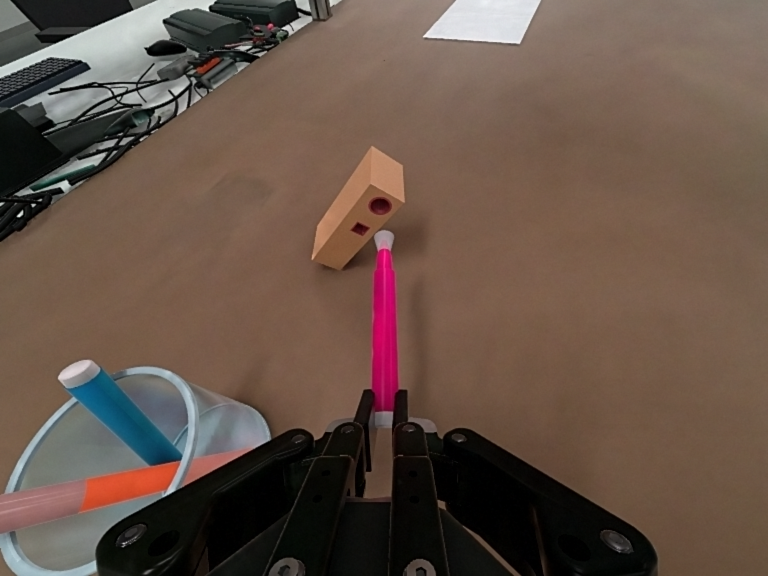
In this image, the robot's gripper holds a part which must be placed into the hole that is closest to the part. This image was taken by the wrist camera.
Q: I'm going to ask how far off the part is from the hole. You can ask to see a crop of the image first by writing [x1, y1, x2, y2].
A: [320, 150, 450, 280]
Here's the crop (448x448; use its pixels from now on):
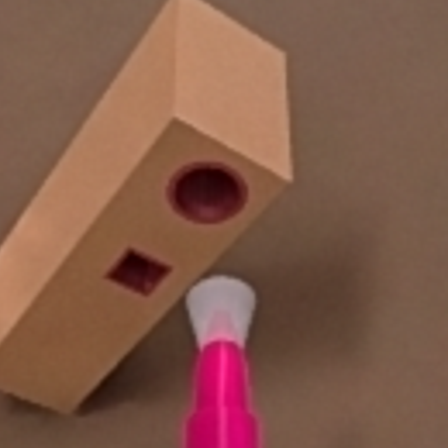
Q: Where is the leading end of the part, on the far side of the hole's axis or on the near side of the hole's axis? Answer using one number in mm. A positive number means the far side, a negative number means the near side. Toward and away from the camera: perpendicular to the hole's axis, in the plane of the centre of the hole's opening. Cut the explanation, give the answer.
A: -2
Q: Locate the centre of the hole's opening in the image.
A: (207, 193)
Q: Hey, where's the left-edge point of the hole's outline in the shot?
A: (173, 193)
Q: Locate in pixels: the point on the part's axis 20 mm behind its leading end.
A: (221, 367)
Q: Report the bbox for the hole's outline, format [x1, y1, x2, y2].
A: [173, 167, 240, 218]
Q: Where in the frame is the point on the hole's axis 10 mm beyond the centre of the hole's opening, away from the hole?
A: (206, 223)
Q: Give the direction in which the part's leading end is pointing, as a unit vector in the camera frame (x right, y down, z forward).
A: [0.00, -0.85, 0.52]
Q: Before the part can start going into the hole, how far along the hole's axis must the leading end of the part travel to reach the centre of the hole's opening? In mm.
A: 34 mm
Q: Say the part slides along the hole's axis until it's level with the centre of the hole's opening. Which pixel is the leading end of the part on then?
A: (220, 188)
